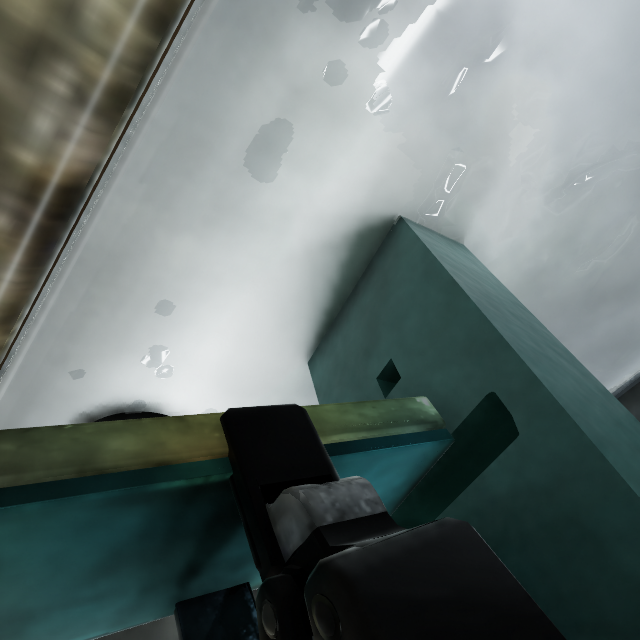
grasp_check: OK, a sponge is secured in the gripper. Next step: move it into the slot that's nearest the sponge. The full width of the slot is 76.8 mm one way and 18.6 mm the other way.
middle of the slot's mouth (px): (437, 482)

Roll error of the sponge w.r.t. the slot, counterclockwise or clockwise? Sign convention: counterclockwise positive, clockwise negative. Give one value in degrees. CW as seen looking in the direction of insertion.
-2

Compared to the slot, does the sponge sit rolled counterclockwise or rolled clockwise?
clockwise
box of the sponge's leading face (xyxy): [337, 394, 459, 559]
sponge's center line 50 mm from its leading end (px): (257, 511)

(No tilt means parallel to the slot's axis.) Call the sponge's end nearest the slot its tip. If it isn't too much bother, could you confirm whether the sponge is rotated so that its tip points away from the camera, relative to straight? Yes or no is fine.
Yes
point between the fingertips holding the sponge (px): (219, 475)
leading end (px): (388, 484)

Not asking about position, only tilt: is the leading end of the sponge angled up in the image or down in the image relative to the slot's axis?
up

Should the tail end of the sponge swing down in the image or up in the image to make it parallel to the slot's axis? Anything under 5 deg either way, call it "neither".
up

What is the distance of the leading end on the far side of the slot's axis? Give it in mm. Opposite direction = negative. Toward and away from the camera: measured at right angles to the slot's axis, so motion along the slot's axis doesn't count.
+6.3

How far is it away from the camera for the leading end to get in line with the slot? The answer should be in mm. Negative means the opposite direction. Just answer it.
-6.3
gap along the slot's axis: 16.3 mm
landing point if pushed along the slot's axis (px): (424, 489)

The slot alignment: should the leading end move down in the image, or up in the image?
up

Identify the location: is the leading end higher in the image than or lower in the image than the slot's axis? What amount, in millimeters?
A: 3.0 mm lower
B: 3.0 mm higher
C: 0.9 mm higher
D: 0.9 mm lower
A
